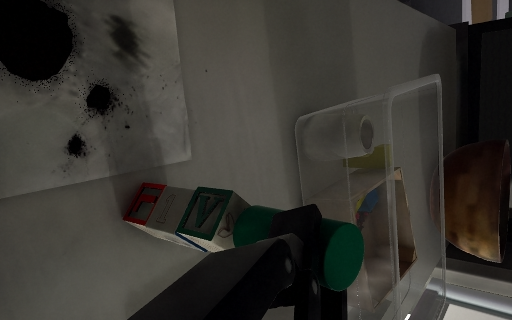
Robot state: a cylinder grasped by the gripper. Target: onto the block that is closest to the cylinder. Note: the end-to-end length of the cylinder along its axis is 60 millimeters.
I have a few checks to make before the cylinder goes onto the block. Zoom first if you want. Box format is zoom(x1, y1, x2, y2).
zoom(180, 100, 400, 320)
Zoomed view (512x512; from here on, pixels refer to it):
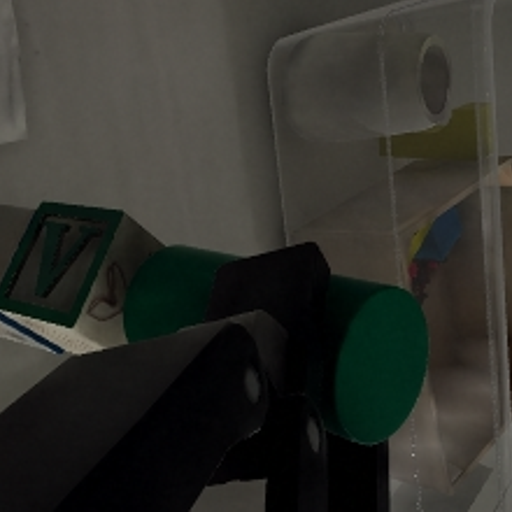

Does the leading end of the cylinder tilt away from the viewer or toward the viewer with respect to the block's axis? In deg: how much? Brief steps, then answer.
Leading end at (170, 304)
50 mm back along its center line: (338, 356)
If it were straight, that would be at (363, 345)
The difference has a component of 19.5 px toward the viewer
At about 2.34 px/mm, that's 19.5 / 2.34 = 8.3 mm
Its rear end leans asin(8.3 / 50) = 10° that way, so its leading end points away from the viewer
Answer: Away, 10°

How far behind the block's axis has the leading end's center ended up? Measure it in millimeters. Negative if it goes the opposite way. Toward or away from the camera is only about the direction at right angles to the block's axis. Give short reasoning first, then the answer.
Leading end at (170, 304), block at (136, 294)
Gap along the axis ≈ 8.0 mm
Pushed straight on, it lands at (145, 299)
Its miss has a component of 9.5 px away from the viewer
Scale that way ≈ 2.7 px/mm
Offset = 9.5 / 2.7 = 3.5 mm
Answer: 3.5

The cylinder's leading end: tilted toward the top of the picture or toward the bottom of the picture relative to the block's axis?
Up
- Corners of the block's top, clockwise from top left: (125, 209), (191, 265), (147, 376), (72, 328)
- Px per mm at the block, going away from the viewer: 2.7
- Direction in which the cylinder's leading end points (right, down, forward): [-0.64, -0.04, 0.76]
